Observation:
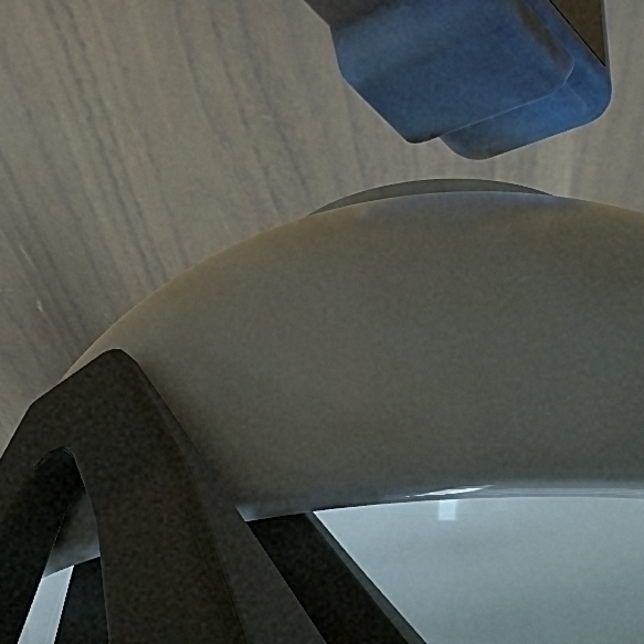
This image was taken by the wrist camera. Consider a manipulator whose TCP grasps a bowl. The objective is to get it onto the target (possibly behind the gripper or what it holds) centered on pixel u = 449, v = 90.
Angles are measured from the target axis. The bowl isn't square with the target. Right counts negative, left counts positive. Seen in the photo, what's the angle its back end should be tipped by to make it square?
7°

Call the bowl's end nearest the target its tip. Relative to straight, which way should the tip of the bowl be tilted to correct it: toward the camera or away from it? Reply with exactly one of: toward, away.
away

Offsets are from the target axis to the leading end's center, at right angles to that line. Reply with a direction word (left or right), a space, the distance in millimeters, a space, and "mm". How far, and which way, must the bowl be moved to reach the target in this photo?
right 2 mm

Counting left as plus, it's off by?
2 mm

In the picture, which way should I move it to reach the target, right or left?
right

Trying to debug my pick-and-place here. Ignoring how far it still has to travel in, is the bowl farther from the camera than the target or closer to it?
Farther
